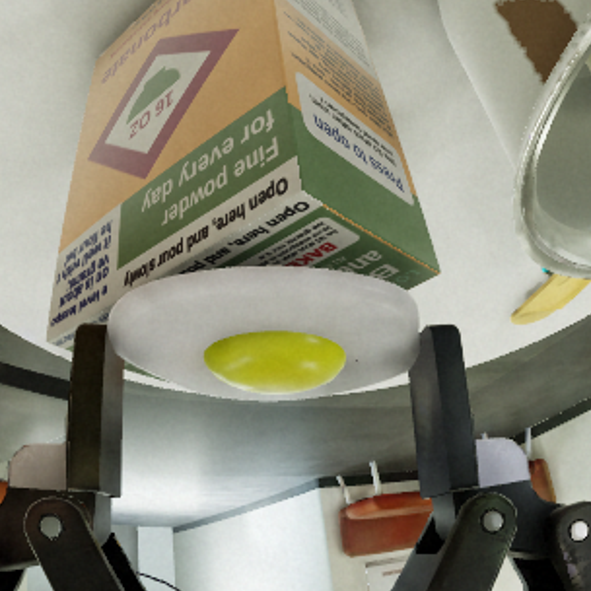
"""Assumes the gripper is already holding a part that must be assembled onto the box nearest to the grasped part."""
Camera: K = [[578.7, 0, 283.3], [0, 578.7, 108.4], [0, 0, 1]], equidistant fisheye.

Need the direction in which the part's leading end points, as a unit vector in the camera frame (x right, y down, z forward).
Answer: [-0.03, -0.68, 0.73]
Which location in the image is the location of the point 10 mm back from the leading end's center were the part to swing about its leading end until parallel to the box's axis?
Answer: [277, 380]
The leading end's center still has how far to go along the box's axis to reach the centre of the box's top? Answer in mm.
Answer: 8 mm
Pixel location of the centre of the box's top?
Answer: [227, 320]
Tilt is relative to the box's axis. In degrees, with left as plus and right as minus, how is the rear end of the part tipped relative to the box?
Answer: +4°
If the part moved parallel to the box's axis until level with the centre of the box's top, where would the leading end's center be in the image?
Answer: [270, 308]
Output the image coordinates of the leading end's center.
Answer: [273, 339]
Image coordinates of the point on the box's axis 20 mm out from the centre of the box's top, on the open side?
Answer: [232, 399]
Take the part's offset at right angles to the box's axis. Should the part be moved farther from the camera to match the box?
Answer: Yes
